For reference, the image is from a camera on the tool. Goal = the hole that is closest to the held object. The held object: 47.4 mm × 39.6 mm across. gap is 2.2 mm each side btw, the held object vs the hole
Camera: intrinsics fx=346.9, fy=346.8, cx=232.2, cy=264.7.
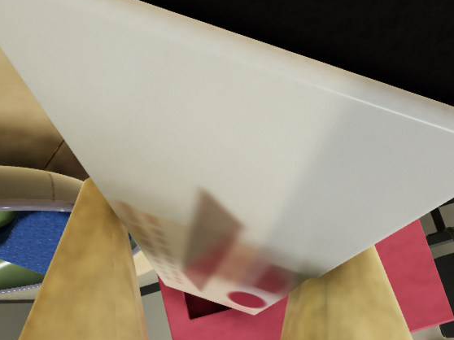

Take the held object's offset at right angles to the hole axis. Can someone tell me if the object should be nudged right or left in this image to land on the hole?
It should be nudged right.
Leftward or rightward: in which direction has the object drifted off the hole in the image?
Leftward
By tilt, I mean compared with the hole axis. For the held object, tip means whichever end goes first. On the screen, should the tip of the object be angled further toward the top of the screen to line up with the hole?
Yes
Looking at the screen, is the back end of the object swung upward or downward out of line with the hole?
upward
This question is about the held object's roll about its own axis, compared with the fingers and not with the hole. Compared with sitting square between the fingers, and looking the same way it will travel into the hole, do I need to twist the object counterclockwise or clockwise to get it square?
counterclockwise
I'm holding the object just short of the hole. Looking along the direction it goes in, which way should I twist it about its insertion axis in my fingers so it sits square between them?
Counterclockwise
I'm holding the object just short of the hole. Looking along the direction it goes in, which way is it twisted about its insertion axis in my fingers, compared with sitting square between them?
Clockwise
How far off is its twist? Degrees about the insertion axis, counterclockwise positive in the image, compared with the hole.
-33
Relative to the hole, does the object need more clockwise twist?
No.
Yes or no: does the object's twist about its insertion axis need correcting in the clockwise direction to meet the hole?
No
